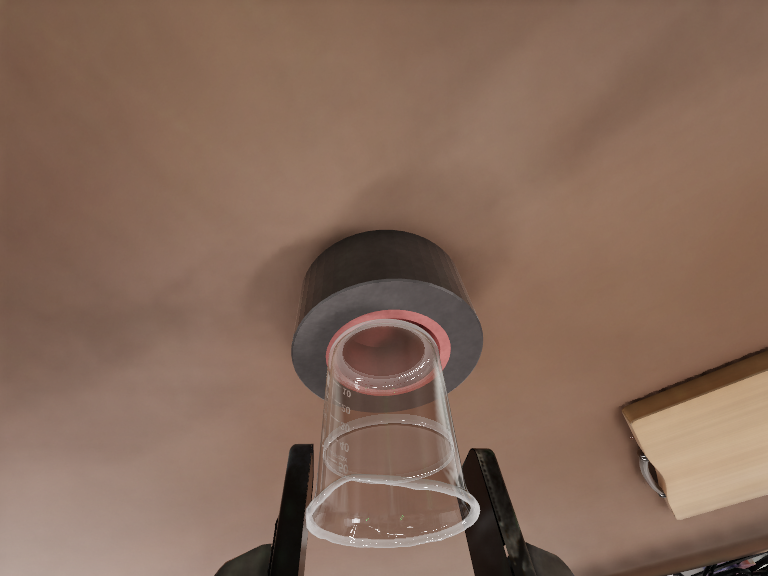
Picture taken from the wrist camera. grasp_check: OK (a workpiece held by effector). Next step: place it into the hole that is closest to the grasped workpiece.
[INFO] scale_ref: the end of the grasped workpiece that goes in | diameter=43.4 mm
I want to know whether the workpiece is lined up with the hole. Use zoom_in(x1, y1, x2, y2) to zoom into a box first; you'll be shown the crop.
zoom_in(170, 176, 570, 576)
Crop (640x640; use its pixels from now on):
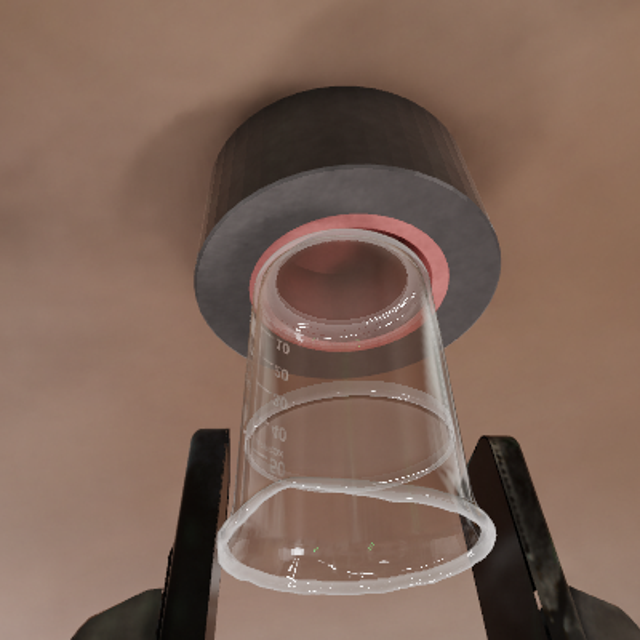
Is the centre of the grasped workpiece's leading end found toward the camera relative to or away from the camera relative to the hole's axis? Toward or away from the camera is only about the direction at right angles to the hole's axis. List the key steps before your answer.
Leading end at (342, 280), hole at (350, 289)
Gap along the axis ≈ 4.4 mm
Pushed straight in, it lands at (340, 267)
Its miss has a component of 23.2 px toward the camera
Scale that way ≈ 2.63 px/mm
Offset = 23.2 / 2.63 = 8.8 mm
Answer: toward
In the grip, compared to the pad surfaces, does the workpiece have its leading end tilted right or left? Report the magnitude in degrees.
right, 1 deg
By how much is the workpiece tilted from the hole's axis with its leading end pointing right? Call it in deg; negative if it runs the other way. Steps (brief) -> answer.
Leading end at (342, 280)
50 mm back along its center line: (352, 490)
If it were straight, that would be at (363, 482)
The difference has a component of 12.7 px left
At about 5.41 px/mm, that's 12.7 / 5.41 = 2.3 mm
Its tail end leans asin(2.3 / 50) = 3° that way, so its leading end points right
Answer: 3
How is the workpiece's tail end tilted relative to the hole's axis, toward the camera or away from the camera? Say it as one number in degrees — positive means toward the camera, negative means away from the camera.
-3
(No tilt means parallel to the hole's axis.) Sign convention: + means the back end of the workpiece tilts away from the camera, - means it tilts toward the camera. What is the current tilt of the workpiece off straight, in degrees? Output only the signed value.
+3
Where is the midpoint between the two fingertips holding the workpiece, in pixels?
(344, 445)
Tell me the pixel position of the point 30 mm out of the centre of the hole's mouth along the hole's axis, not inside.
(362, 389)
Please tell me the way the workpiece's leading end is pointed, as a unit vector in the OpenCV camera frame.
[-0.04, -0.65, 0.76]
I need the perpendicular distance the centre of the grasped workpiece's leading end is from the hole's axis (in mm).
9.0 mm
